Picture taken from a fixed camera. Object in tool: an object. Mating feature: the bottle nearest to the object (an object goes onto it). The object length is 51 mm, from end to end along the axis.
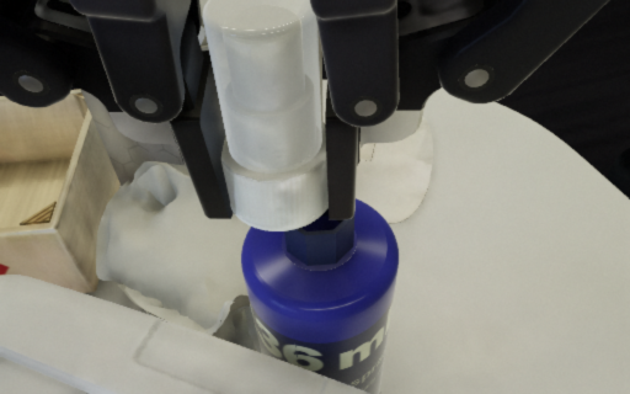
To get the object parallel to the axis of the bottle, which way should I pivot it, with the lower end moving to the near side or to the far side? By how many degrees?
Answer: 0°
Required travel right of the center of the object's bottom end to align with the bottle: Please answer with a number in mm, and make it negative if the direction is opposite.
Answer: 10
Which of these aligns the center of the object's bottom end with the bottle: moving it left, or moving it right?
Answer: right
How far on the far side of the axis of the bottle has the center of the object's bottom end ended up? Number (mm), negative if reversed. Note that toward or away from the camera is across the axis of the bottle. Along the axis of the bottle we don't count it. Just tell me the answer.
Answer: -7
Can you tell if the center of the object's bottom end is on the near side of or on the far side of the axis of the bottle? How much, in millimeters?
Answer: 7 mm to the near side
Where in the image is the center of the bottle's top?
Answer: (318, 207)
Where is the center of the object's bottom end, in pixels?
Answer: (281, 190)
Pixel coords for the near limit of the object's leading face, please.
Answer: (282, 231)
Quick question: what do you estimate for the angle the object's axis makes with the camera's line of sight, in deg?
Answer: 44
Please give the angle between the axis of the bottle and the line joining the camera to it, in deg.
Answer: 42
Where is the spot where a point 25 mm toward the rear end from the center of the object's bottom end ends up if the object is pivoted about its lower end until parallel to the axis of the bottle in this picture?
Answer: (272, 113)
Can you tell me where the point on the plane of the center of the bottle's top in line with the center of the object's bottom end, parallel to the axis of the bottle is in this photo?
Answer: (285, 226)
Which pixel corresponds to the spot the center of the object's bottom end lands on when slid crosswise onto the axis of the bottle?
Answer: (316, 170)
